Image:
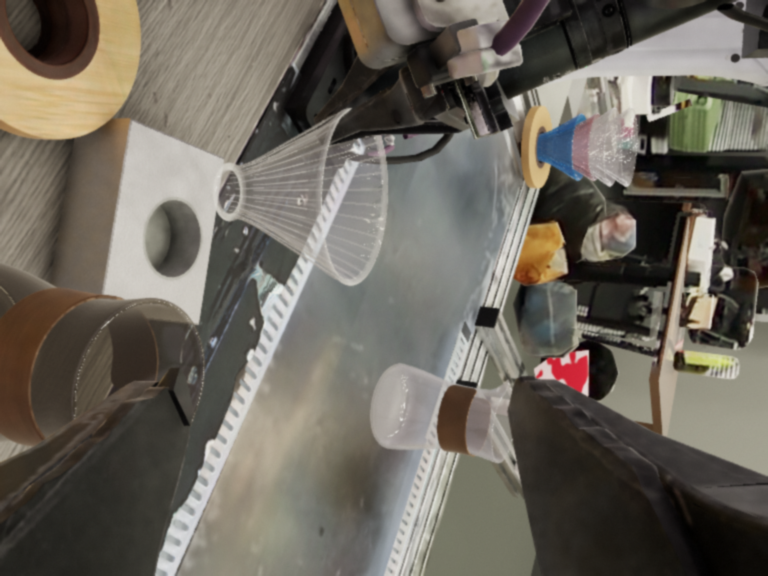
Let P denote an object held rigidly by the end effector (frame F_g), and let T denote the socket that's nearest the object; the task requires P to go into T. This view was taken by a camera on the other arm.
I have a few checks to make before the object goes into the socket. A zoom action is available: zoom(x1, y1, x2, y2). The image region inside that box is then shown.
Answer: zoom(80, 20, 400, 340)
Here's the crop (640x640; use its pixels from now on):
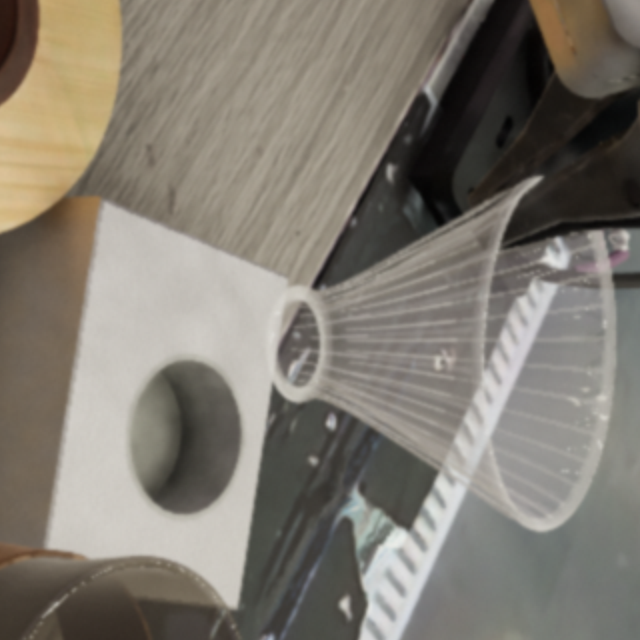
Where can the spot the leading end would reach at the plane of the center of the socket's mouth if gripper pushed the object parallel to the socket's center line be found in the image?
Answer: [215, 340]
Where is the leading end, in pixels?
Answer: [295, 343]
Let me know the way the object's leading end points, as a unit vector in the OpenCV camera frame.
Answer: [-0.94, -0.07, 0.33]
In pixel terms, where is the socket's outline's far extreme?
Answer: [241, 438]
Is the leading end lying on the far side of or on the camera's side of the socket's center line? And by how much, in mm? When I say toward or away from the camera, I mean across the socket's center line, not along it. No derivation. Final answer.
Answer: far side, 10 mm
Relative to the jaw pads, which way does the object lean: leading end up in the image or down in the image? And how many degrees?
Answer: up, 23°
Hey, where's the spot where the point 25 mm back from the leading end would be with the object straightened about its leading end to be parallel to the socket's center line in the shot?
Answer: [365, 347]
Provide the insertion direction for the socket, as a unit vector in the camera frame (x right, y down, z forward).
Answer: [-0.88, -0.09, 0.46]
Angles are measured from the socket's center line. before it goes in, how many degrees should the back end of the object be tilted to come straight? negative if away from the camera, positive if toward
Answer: +8°
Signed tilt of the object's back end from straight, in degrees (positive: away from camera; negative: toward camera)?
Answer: +8°
